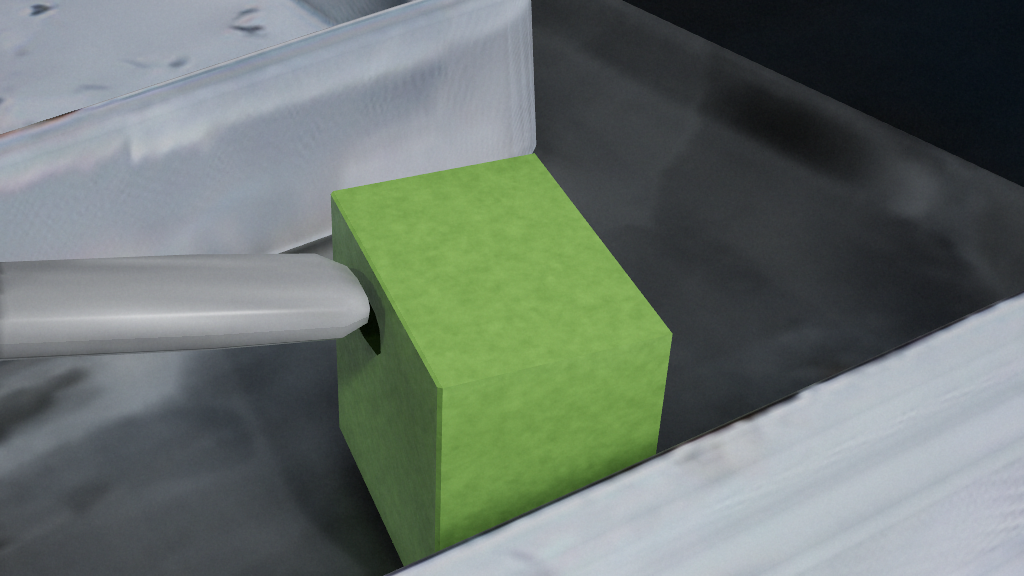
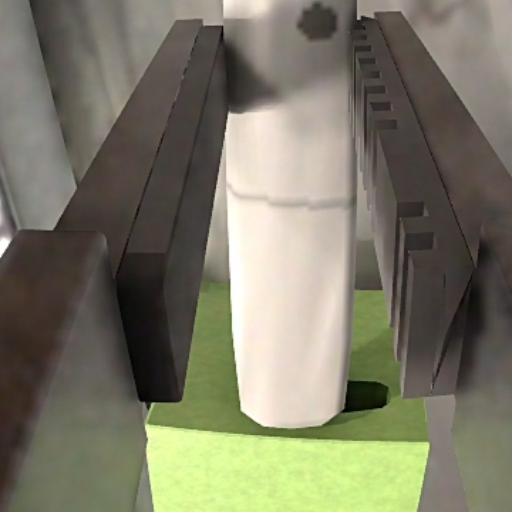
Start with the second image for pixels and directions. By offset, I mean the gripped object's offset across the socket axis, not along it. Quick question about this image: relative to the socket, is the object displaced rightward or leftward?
It's displaced leftward.

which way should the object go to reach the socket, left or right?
right

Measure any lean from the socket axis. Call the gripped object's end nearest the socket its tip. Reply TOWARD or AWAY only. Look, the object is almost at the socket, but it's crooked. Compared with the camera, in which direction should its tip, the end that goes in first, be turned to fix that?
TOWARD

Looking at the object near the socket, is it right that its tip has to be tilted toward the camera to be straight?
Yes

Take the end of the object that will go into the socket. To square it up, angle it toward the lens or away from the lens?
Toward the lens

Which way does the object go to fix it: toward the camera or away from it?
Away from the camera, 11 mm.
